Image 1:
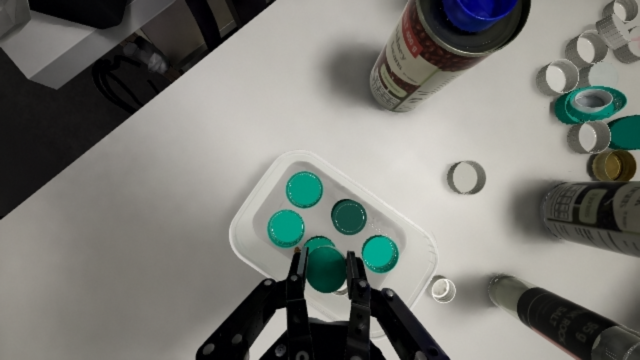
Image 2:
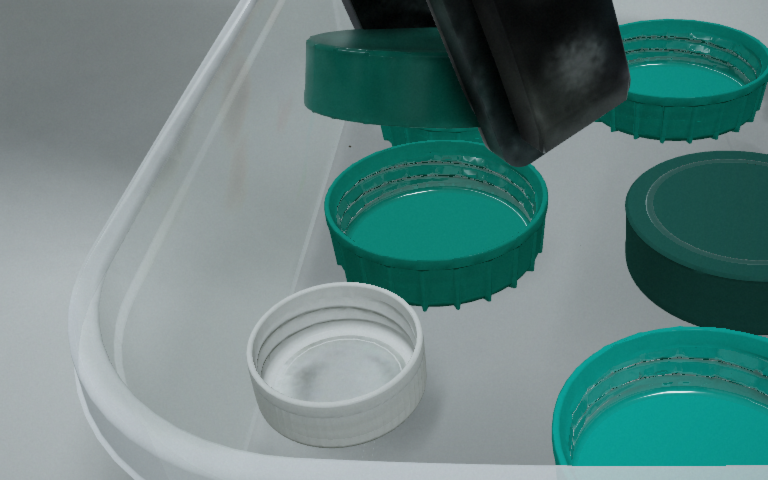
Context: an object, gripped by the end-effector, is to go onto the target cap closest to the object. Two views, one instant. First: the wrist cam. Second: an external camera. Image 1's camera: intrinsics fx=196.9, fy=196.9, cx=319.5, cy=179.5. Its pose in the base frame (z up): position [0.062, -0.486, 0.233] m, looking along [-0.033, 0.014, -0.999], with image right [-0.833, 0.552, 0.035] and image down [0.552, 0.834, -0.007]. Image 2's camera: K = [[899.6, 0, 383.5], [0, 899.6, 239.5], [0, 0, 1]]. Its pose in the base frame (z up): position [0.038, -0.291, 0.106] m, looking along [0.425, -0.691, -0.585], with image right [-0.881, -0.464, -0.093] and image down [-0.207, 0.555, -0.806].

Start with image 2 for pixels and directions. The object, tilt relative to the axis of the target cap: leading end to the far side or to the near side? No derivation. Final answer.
near side
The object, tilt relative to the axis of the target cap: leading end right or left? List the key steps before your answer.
Leading end at (433, 103)
10 mm back along its center line: (434, 41)
If it were straight, that would be at (429, 46)
The difference has a component of 6.1 px right
At about 6.38 px/mm, that's 6.1 / 6.38 = 1.0 mm
Its back end leans asin(1.0 / 10) = 6° that way, so its leading end points left
So: left
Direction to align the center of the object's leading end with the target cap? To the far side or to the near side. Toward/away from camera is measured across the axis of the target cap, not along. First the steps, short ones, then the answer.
Image 2: leading end at (433, 103), target cap at (434, 193)
Image 1: leading end at (327, 267), target cap at (319, 255)
Let g be the gap along the axis, d the offset away from image 2's camera, and s the offset to the right in image 2
s ≈ 0.8 mm
In image 2 it looks 14.5 mm out along the axis: 0.84 g + 0.55 d = 14.5
In image 1 it looks 6.8 mm across the axis (right is positive): -0.83 d + 0.56 s = 6.8
Solving: g = 22.3 mm, d = -7.7 mm
So: far side
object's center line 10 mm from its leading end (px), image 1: (325, 269)
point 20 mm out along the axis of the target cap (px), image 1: (319, 263)
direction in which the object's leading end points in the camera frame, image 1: [0.19, 0.24, 0.95]
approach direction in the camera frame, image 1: [-0.04, 0.01, 1.00]
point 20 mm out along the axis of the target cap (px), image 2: (427, 95)
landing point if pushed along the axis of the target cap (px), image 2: (440, 216)
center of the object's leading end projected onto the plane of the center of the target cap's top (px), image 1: (325, 258)
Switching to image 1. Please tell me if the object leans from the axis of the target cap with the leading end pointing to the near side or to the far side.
far side
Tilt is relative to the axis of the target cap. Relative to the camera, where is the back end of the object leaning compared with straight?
Toward the camera
